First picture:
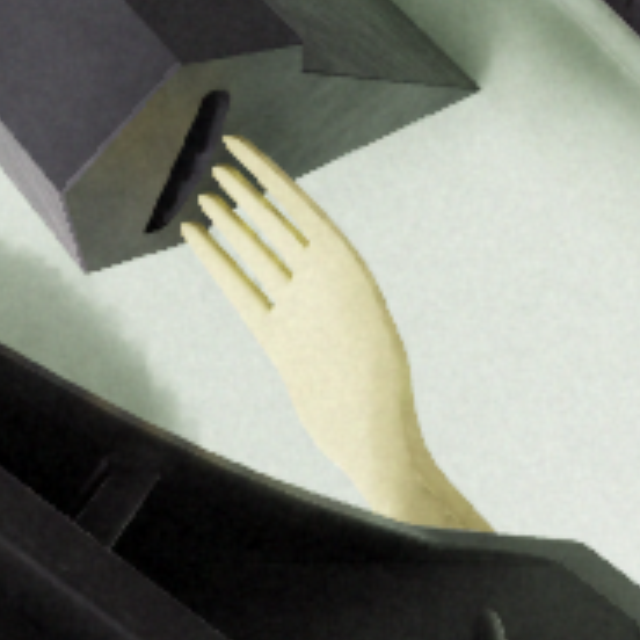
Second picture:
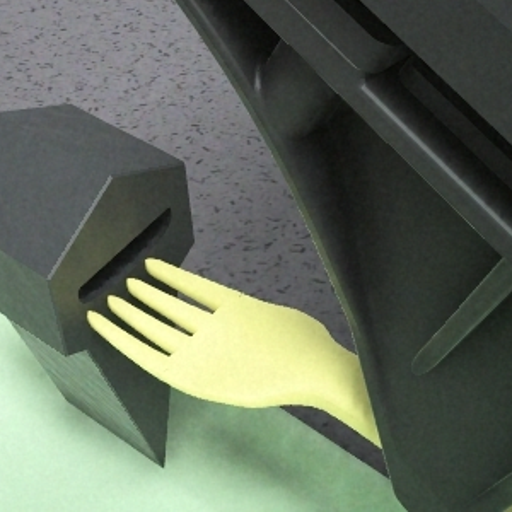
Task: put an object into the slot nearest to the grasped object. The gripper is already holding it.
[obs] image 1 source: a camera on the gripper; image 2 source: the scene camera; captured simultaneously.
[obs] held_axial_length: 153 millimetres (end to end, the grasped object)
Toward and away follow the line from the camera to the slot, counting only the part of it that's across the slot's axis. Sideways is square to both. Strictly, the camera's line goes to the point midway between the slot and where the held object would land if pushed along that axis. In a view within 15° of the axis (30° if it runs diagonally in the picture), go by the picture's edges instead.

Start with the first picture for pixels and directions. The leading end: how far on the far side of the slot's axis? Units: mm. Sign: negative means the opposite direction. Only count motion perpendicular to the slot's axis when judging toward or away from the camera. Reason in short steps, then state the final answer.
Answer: The first picture: leading end at (209, 180), slot at (191, 163)
The second picture: leading end at (118, 290), slot at (127, 259)
Let g be the gap along the axis, d the offset away from the first picture's camera, and s the offset to the right in the first picture
s ≈ 0.3 mm
In the first picture it looks 3.7 mm out along the axis: 0.89 g + 0.46 d = 3.7
In the second picture it looks 6.4 mm across the axis (down is positive): 0.96 d - 0.28 s = 6.4
Solving: g = 0.7 mm, d = 6.8 mm
=> 6.8
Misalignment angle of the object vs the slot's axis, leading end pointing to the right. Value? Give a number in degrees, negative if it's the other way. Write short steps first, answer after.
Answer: Leading end at (209, 180)
50 mm back along its center line: (427, 427)
If it were straight, that would be at (425, 429)
The difference has a component of 2.9 px to the right
At about 7.29 px/mm, that's 2.9 / 7.29 = 0.4 mm
Its rear end leans asin(0.4 / 50) = 0° that way
=> 0
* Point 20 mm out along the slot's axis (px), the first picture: (275, 259)
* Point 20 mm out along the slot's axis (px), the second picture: (200, 303)
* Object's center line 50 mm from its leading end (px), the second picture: (315, 409)
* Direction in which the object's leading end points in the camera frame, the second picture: [-0.72, -0.40, 0.57]
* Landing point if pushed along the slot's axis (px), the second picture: (116, 288)
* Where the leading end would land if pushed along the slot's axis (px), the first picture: (206, 177)
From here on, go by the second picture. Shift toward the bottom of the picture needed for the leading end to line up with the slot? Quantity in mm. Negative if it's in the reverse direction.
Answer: -6.3
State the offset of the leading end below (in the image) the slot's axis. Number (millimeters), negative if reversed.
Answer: 6.3
